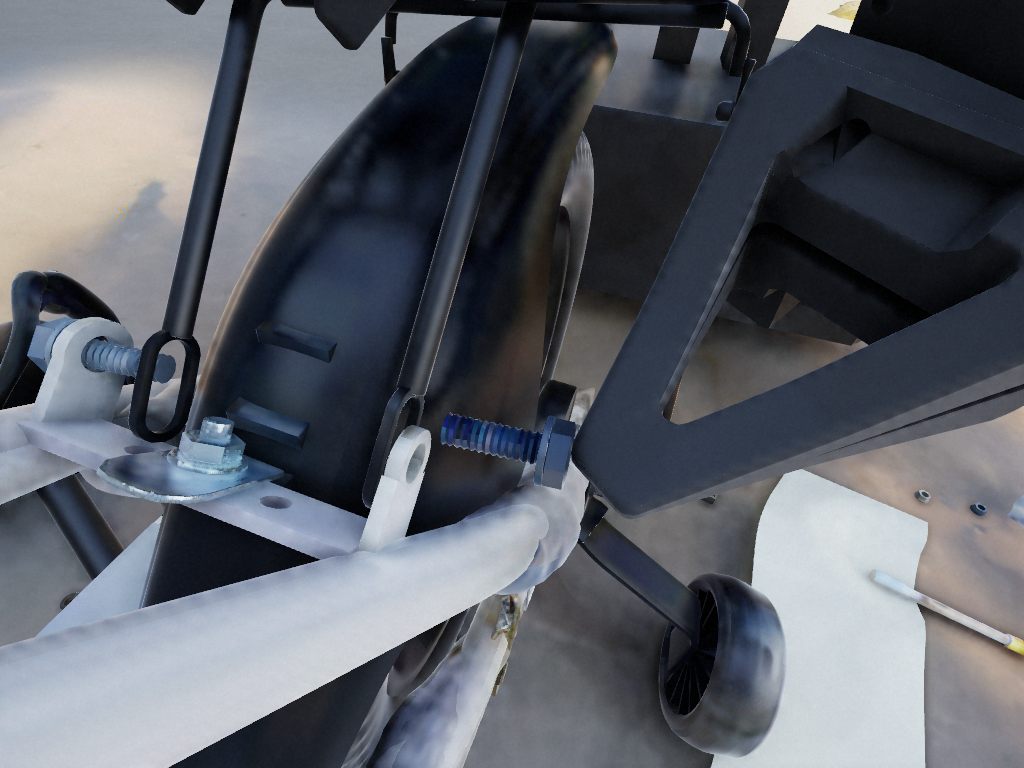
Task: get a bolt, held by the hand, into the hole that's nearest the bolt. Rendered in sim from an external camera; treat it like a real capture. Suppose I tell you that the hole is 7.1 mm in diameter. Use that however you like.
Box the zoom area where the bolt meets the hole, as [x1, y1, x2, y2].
[350, 320, 580, 550]
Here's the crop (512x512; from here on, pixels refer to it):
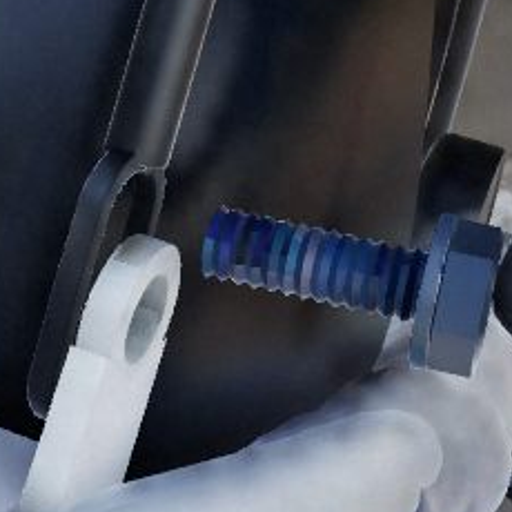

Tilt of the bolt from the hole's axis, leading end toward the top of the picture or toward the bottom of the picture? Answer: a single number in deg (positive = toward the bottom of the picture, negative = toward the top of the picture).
4

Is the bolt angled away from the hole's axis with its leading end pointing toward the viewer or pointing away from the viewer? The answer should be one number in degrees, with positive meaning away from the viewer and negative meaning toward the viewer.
-1

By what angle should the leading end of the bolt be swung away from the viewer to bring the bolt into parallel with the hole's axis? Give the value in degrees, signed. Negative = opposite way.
1

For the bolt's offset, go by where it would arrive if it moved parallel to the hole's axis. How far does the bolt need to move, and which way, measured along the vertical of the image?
7.3 mm toward the bottom

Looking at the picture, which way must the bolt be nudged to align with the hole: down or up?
Down

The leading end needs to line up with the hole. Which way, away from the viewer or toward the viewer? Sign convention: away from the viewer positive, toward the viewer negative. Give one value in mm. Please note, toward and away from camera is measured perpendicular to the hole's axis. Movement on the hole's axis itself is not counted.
-1.4
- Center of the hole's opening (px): (147, 319)
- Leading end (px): (214, 240)
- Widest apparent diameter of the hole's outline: 96 px
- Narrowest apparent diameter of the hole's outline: 29 px
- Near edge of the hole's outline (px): (131, 316)
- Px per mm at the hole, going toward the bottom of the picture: 13.3
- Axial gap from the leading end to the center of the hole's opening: 2.7 mm
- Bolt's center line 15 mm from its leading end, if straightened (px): (396, 296)
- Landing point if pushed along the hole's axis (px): (182, 231)
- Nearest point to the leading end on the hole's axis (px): (179, 329)
